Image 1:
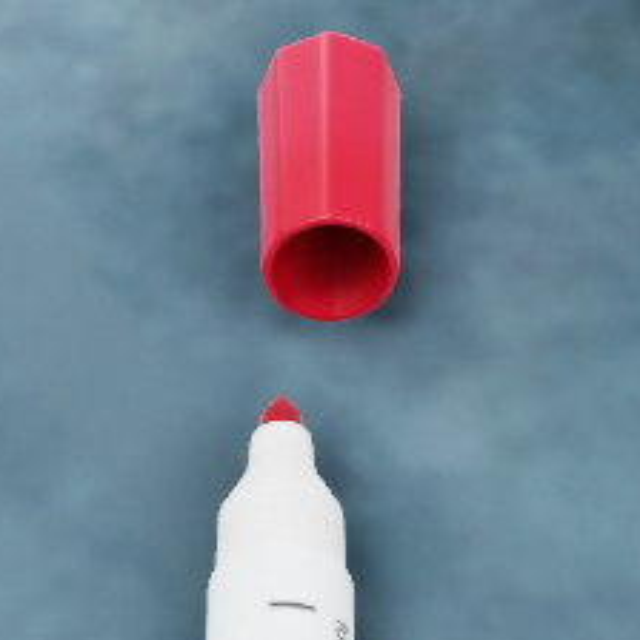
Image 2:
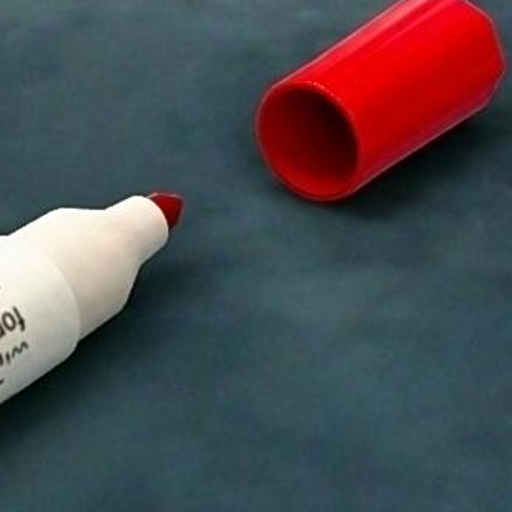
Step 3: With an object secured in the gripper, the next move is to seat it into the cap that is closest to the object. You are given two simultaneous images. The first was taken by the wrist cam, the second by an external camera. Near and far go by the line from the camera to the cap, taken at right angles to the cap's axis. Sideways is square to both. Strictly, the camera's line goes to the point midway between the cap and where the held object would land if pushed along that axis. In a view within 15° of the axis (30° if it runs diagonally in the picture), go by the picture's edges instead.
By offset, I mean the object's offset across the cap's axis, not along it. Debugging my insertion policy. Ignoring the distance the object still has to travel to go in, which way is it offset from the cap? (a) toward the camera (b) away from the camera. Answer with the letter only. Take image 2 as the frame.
b

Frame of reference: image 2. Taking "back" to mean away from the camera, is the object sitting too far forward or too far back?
too far back

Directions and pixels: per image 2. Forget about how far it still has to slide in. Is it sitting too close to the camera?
No

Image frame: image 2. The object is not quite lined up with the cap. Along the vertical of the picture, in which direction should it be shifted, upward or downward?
Downward
